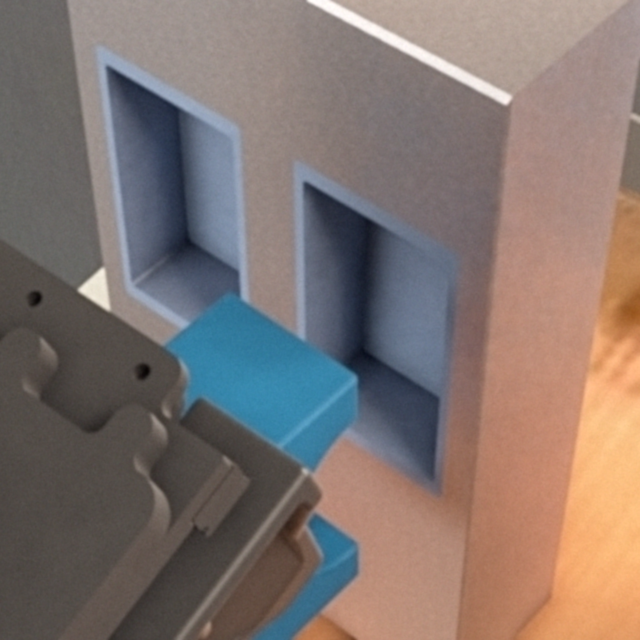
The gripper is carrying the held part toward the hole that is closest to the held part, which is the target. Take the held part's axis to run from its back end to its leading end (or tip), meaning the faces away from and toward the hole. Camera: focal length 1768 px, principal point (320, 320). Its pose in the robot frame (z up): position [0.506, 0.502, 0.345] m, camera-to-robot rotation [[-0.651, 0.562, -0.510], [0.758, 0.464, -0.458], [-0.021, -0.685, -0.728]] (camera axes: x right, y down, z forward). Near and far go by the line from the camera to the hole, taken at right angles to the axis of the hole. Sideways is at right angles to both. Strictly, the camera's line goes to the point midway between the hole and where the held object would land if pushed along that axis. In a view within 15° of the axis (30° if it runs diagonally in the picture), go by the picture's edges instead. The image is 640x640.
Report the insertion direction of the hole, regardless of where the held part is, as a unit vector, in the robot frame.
[-1.00, 0.00, 0.00]

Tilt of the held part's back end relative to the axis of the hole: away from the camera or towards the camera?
Away

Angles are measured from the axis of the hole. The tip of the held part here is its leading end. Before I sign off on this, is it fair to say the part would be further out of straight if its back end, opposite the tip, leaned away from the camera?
Yes

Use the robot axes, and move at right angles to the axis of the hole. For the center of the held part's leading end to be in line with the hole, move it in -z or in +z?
+z

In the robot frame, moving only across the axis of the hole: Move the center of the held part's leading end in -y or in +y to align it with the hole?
-y

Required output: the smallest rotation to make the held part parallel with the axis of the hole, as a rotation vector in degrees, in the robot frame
[0, -1, 1]

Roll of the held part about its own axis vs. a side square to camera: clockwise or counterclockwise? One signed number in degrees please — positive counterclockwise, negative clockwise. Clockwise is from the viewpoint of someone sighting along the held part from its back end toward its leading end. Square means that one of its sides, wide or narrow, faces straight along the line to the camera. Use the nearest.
29
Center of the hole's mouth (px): (371, 338)
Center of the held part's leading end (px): (297, 438)
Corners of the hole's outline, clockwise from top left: (302, 178), (449, 264), (434, 484), (306, 399)
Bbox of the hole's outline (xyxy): [302, 178, 449, 484]
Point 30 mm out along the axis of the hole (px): (265, 433)
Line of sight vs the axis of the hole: 58°
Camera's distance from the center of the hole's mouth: 33.3 cm
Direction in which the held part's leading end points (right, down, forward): [0.67, -0.57, 0.48]
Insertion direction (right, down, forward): [0.65, -0.56, 0.51]
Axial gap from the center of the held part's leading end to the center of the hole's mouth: 25 mm
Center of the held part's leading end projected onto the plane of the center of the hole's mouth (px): (385, 359)
